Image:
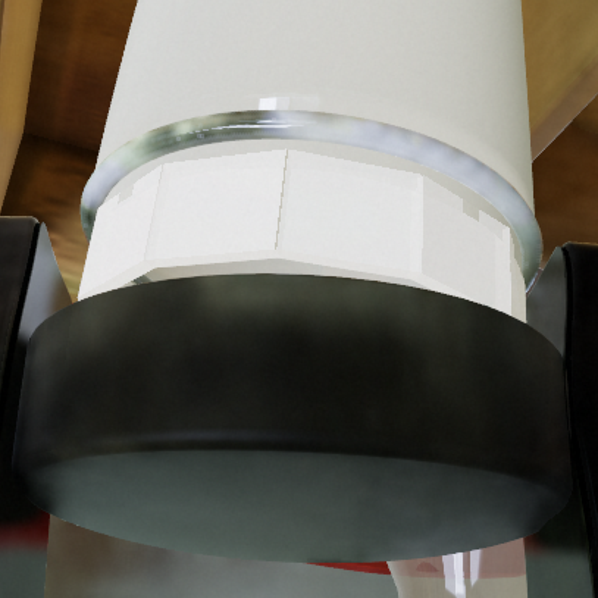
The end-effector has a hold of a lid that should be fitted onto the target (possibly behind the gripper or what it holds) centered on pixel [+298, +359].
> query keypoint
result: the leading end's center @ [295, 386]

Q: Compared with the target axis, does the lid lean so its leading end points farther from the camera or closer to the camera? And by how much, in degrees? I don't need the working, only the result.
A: closer, 1°
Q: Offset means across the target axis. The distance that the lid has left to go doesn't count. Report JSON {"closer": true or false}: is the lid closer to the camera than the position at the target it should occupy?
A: {"closer": true}
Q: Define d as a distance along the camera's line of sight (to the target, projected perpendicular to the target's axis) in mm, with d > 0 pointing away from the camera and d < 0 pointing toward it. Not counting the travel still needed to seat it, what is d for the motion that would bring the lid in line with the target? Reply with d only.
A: 2
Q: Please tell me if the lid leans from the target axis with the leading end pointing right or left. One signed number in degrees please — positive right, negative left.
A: -4
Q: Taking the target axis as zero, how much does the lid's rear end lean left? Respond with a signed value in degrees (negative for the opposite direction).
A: -4
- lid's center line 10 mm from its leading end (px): [292, 488]
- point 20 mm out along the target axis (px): [279, 559]
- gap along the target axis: 4 mm
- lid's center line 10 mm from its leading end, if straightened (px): [285, 487]
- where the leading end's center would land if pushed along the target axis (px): [298, 352]
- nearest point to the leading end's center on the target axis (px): [295, 393]
